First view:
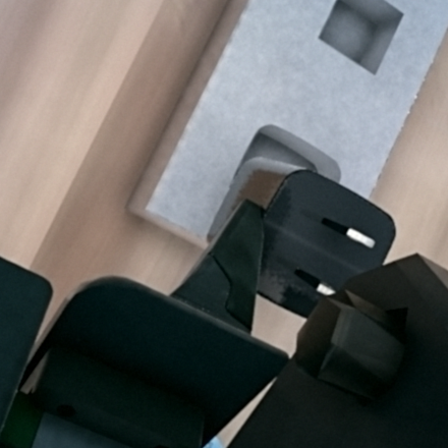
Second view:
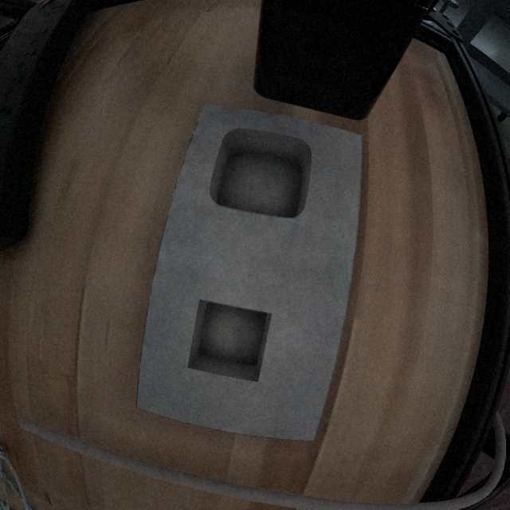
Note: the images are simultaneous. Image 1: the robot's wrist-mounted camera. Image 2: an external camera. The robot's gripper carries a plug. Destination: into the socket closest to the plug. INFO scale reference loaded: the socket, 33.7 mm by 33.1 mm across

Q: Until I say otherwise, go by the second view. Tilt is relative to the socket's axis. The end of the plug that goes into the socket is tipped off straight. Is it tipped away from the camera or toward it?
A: toward

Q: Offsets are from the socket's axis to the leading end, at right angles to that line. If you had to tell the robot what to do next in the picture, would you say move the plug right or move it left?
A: I'd say move it left.

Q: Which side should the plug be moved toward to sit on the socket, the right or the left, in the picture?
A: left

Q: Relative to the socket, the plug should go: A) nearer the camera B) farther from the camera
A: A
